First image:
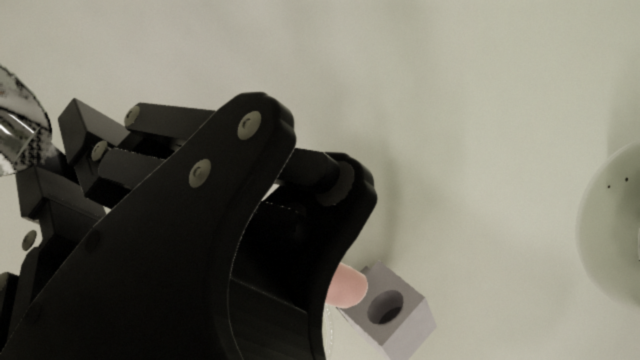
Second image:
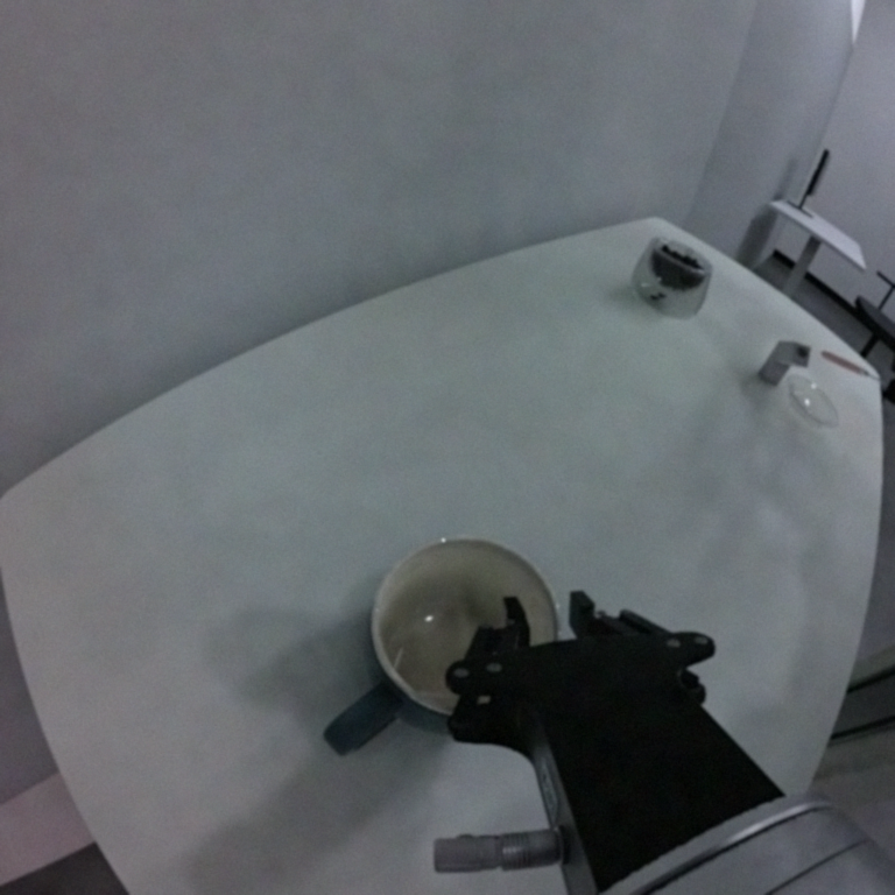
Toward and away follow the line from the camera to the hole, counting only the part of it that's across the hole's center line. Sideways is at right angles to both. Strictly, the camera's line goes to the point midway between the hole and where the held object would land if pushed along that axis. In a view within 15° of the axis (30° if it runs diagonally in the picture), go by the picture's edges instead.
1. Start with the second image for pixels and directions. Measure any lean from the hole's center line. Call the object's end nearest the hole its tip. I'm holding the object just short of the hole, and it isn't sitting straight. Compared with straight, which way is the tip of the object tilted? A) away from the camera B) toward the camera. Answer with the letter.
B
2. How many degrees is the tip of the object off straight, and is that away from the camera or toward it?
14°, toward the camera
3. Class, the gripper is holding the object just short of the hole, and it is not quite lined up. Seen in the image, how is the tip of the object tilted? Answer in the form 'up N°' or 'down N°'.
up 15°
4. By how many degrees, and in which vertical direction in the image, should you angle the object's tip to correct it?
15° down
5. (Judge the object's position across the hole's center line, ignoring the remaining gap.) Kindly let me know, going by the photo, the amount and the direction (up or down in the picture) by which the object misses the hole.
Up, 0.8 mm
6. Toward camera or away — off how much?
7.0 mm away from the camera.
